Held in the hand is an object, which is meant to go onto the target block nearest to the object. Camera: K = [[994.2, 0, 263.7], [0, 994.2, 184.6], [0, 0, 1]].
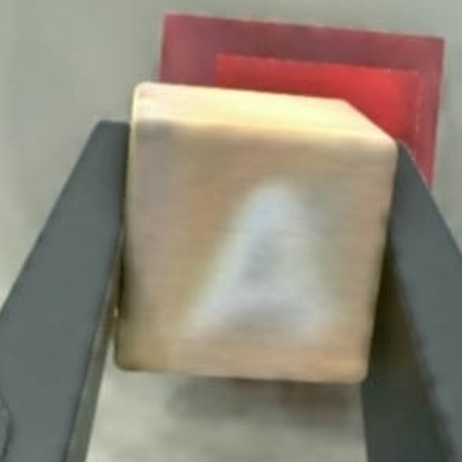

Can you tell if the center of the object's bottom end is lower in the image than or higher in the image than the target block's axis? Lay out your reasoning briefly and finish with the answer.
Leading end at (233, 194), target block at (311, 165)
Gap along the axis ≈ 6.2 mm
Pushed straight on, it lands at (233, 192)
Its miss has a component of 26.9 px down in the image
Scale that way ≈ 6.91 px/mm
Offset = 26.9 / 6.91 = 3.9 mm
=> Lower
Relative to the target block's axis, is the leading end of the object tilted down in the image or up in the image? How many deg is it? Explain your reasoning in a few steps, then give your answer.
Leading end at (233, 194)
20 mm back along its center line: (247, 235)
If it were straight, that would be at (234, 201)
The difference has a component of 34.9 px down in the image
At about 8.42 px/mm, that's 34.9 / 8.42 = 4.1 mm
Its back end leans asin(4.1 / 20) = 12° that way, so its leading end points up in the image
=> 12 degrees up
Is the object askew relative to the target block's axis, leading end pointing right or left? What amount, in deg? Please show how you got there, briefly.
Leading end at (233, 194)
20 mm back along its center line: (247, 235)
If it were straight, that would be at (234, 201)
The difference has a component of 12.6 px right
At about 8.44 px/mm, that's 12.6 / 8.44 = 1.5 mm
Its back end leans asin(1.5 / 20) = 4° that way, so its leading end points left
=> 4 degrees left
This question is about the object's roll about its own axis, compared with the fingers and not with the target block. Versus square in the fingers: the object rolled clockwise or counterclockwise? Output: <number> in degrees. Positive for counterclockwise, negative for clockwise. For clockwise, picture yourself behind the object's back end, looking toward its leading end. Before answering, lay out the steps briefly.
Across its leading end, its midline runs from (127, 186) to (336, 202)
Square in the fingers, that would run from (127, 187) to (336, 201)
So it's rolled about 1° clockwise
=> -1
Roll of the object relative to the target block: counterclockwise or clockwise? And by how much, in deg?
0 degrees
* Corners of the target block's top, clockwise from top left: (216, 52), (423, 71), (405, 277), (199, 260)
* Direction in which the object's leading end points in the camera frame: [-0.11, -0.24, 0.97]
